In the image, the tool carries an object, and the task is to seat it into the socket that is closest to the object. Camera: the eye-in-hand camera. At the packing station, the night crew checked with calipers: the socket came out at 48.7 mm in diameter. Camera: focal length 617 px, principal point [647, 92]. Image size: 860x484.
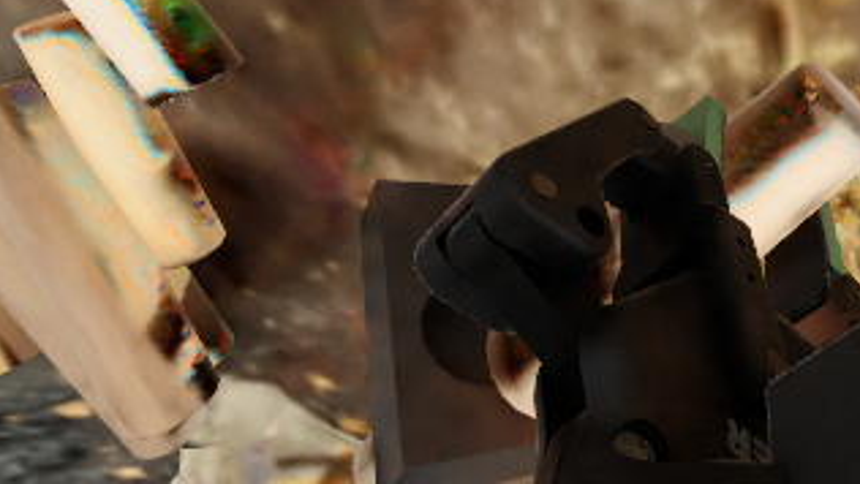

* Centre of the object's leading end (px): [534, 362]
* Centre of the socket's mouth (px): [484, 325]
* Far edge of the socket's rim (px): [514, 284]
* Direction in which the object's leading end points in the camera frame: [-0.66, 0.66, 0.35]
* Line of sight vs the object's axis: 46°
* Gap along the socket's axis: 7.0 mm
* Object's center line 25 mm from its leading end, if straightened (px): [561, 324]
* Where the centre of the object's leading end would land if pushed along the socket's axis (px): [527, 372]
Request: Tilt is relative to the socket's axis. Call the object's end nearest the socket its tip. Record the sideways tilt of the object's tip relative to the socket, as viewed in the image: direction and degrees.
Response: Left, 11°
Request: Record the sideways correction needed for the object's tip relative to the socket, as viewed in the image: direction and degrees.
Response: Right, 11°
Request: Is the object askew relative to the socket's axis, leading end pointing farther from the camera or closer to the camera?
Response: Closer
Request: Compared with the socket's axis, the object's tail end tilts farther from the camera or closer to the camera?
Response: Farther
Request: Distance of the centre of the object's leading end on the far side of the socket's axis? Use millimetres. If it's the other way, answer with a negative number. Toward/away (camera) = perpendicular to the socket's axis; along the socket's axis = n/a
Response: -6.1
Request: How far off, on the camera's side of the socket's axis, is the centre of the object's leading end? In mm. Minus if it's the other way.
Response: 6.1
